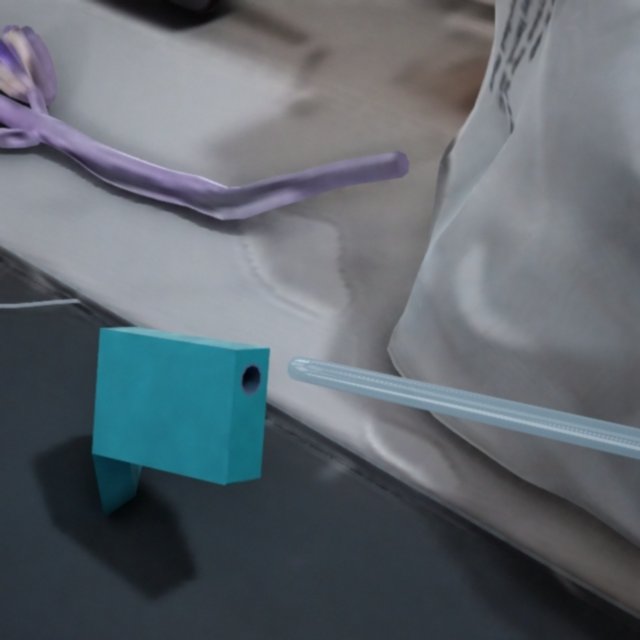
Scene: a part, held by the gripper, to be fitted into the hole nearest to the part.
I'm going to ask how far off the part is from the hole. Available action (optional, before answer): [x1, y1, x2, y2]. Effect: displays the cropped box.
[200, 280, 380, 460]
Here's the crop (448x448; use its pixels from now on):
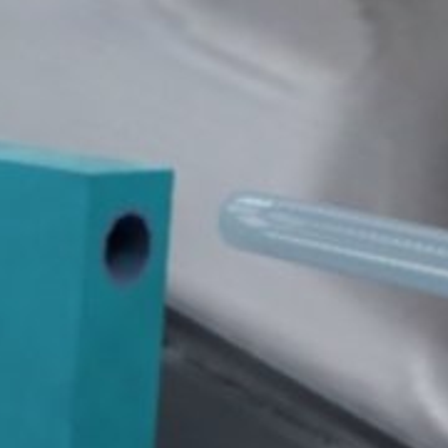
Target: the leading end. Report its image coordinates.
(224, 214)
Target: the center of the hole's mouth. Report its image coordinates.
(127, 247)
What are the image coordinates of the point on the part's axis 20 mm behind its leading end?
(365, 246)
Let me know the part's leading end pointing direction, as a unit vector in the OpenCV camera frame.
[-0.77, -0.15, 0.62]
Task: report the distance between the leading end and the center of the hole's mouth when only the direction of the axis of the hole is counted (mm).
14 mm
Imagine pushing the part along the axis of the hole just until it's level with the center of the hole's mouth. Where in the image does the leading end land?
(124, 198)
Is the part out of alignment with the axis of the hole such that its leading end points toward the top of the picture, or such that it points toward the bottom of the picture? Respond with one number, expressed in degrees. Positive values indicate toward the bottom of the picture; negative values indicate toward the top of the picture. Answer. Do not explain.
-2.4
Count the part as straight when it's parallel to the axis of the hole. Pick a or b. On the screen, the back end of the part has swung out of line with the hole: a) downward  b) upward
a
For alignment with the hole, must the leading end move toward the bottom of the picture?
yes
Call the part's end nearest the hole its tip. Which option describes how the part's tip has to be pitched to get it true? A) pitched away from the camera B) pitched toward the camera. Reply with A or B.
B
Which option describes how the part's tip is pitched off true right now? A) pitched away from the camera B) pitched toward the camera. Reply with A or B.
A
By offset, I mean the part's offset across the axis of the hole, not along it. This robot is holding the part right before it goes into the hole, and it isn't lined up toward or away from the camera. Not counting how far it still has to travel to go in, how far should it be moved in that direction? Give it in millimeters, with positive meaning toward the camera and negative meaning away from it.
-2 mm
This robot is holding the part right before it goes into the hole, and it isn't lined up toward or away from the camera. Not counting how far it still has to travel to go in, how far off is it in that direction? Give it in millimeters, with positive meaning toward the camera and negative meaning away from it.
+2 mm
